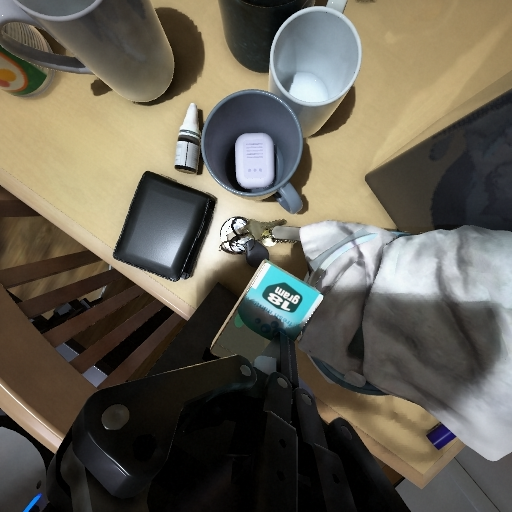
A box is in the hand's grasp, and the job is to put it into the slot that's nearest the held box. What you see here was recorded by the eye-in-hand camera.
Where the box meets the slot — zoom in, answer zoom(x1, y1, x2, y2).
zoom(170, 250, 390, 470)
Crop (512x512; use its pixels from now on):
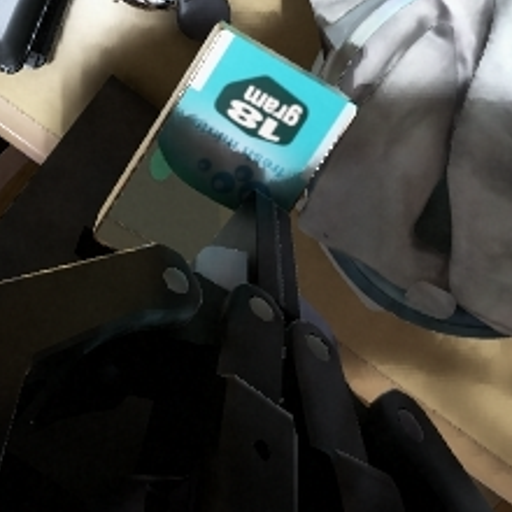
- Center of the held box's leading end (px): [158, 261]
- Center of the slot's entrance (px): [139, 281]
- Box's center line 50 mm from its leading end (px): [248, 116]
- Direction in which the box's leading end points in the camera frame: [-0.51, 0.85, 0.10]
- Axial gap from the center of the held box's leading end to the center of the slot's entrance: 1.04 cm
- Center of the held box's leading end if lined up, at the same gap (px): [160, 255]
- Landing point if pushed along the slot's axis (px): [137, 287]
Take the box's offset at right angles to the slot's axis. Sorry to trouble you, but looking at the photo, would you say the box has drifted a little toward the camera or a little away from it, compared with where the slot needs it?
toward
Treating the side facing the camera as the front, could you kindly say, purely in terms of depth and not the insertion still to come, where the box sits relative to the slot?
In front of it
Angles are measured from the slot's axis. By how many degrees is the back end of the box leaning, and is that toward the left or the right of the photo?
7°, toward the left.
